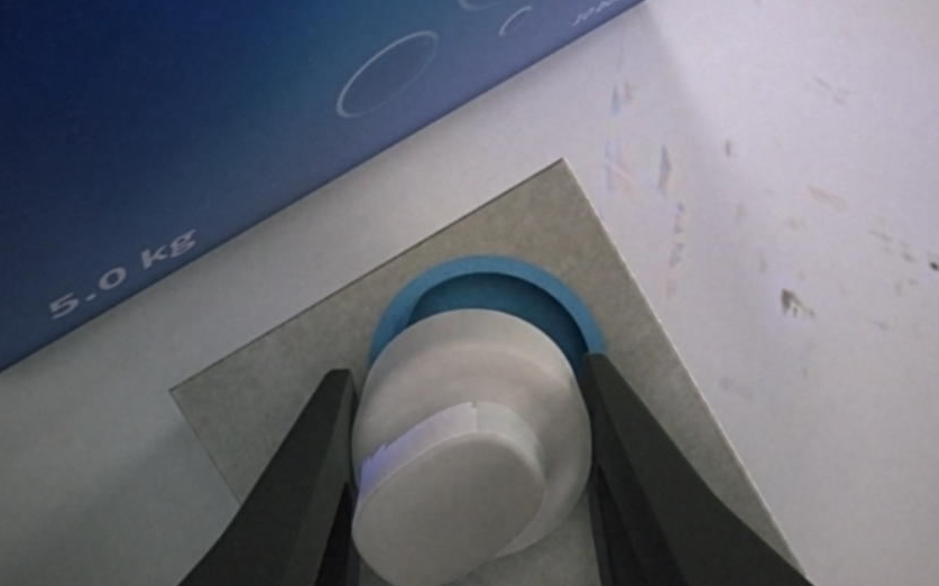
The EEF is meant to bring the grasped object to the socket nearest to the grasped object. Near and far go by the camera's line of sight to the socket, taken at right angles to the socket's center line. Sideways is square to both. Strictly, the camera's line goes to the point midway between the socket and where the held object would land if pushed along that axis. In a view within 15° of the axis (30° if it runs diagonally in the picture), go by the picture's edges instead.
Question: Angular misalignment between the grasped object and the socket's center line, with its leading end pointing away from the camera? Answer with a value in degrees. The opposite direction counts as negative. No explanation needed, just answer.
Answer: -4
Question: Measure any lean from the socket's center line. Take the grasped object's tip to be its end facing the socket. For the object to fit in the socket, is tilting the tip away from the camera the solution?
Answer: Yes
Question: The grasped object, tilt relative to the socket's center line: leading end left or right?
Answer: left
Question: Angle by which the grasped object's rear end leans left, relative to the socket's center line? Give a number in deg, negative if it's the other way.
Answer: -11
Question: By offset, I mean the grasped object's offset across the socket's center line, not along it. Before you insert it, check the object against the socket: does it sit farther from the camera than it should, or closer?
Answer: Farther
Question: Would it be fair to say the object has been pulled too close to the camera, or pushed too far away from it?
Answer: pushed
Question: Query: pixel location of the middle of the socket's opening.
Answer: (487, 375)
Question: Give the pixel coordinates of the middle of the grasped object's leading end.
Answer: (471, 410)
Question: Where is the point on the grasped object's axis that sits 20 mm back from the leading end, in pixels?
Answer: (474, 482)
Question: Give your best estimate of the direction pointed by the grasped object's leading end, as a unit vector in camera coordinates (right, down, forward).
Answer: [-0.06, -0.24, 0.97]
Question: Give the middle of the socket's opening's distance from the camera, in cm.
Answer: 13.0 cm
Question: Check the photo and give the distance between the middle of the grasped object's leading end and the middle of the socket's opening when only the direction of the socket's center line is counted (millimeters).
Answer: 12.9 mm
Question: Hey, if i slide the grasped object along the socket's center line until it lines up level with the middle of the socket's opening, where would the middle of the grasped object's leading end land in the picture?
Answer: (481, 385)
